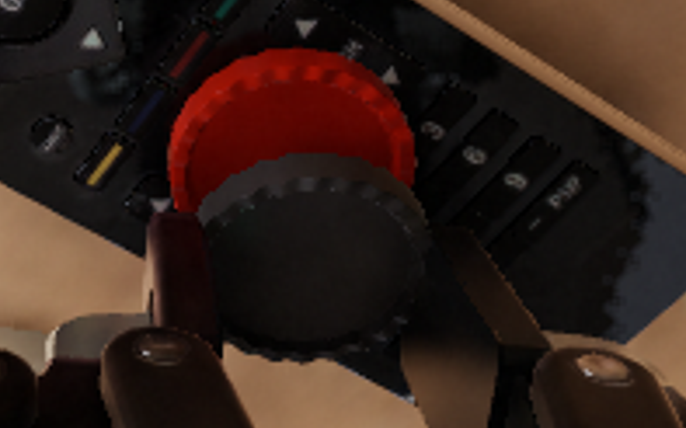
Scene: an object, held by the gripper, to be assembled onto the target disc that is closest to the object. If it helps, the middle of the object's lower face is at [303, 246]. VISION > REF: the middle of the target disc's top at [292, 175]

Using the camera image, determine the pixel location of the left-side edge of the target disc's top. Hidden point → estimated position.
[172, 201]
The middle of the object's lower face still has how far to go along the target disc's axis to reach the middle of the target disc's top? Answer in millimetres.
3.9 mm
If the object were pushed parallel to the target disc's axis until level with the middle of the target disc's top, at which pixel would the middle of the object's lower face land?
[300, 230]
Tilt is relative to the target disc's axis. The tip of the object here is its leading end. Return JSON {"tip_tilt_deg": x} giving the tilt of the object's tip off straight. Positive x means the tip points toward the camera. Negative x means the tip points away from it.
{"tip_tilt_deg": 5}
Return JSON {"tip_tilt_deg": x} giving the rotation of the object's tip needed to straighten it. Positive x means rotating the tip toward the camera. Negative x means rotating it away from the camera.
{"tip_tilt_deg": -5}
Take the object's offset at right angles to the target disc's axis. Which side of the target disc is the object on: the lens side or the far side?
the far side
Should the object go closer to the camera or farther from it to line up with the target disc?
Closer
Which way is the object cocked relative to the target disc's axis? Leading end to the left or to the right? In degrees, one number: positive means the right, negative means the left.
2
